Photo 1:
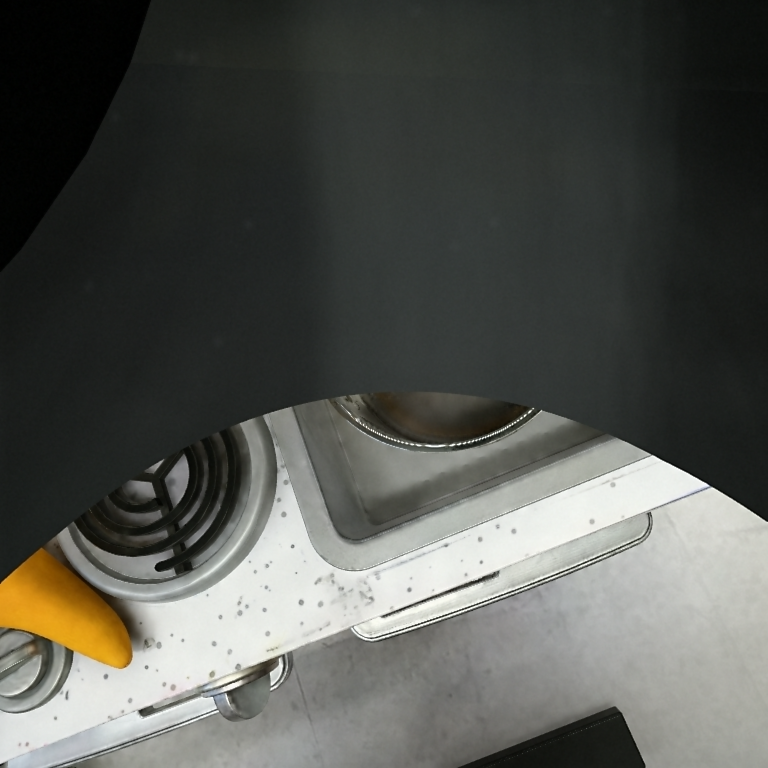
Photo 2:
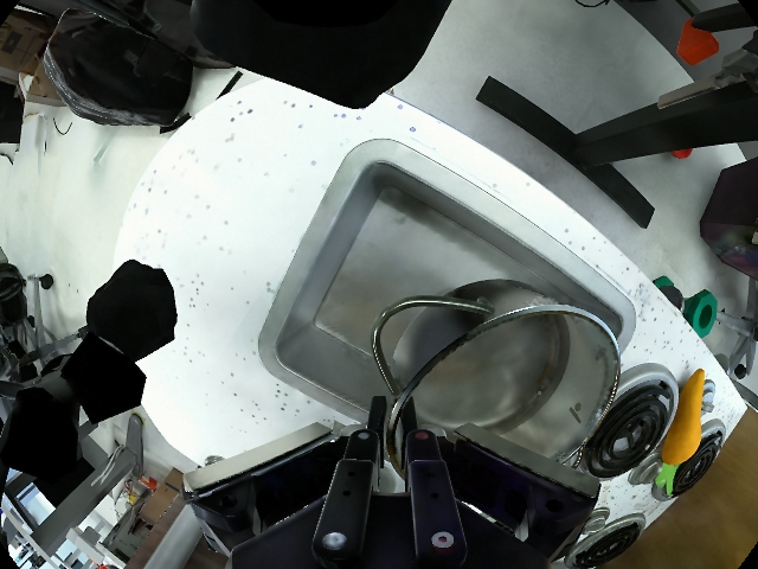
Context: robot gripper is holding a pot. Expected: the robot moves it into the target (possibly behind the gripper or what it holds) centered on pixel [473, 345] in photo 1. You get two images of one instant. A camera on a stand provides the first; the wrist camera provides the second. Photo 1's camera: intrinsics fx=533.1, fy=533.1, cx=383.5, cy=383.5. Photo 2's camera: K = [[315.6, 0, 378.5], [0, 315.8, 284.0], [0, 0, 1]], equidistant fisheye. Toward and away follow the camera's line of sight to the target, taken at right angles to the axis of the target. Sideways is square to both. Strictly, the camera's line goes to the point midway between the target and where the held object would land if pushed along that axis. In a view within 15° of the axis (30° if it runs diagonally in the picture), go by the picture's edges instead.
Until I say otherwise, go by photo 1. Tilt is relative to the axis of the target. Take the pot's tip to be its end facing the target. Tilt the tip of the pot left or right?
Left
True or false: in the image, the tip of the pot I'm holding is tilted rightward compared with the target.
True
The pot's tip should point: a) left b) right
a
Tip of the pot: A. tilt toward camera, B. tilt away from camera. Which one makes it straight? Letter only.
A
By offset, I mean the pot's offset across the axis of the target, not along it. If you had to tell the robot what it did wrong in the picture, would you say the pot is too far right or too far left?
I'd say it's too far left.
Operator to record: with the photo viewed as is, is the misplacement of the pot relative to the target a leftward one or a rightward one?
Leftward
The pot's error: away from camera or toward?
Toward the camera.
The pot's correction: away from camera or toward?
Away from the camera.
